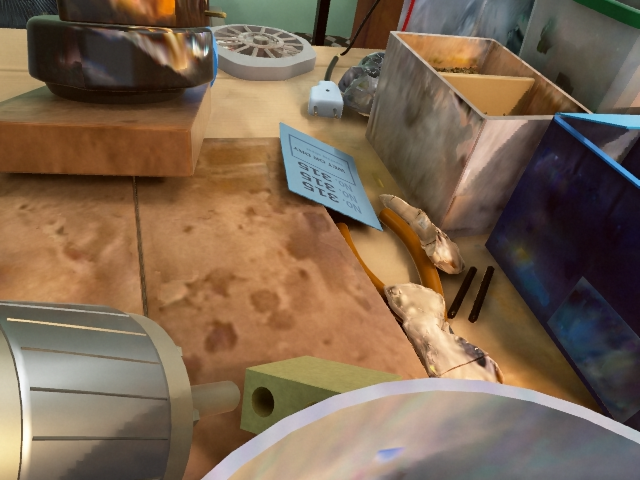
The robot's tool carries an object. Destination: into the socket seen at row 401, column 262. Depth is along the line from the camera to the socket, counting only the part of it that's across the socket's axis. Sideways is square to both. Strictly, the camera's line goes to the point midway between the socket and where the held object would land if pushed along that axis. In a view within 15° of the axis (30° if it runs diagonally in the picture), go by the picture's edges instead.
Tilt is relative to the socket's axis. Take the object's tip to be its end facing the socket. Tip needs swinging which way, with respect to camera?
Toward the camera.
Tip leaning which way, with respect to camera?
Away from the camera.
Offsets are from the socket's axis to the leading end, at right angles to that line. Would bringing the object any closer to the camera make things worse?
Yes
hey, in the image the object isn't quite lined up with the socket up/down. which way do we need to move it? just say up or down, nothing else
down
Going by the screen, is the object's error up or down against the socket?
The error is up on the screen.
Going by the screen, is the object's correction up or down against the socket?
The correction is down on the screen.
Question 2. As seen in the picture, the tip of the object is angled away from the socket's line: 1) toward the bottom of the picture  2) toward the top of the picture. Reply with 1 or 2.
1
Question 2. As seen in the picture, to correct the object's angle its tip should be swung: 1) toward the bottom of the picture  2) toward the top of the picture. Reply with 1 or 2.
2
